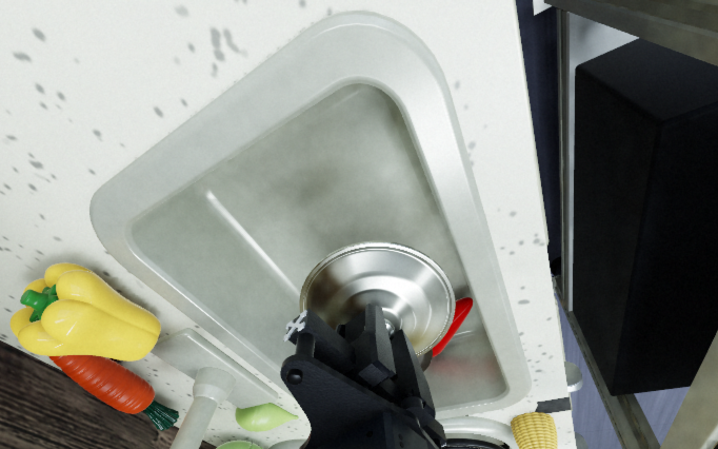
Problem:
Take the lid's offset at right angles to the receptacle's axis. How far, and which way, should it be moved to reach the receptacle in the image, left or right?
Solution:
11.7 mm left
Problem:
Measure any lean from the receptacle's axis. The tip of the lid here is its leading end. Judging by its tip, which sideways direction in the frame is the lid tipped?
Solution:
Left
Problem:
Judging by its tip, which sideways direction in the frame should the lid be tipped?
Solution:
Right
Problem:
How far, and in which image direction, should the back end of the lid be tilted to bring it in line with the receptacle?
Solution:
3.1° to the left
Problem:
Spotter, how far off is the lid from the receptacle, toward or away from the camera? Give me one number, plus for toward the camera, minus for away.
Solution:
+29.7 mm
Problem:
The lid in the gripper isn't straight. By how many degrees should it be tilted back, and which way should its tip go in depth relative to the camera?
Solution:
7.1°, tip toward the camera
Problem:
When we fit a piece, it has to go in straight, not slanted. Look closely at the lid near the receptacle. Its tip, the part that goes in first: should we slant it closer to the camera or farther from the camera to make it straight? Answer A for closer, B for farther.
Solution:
A
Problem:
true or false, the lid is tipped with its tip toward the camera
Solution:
false
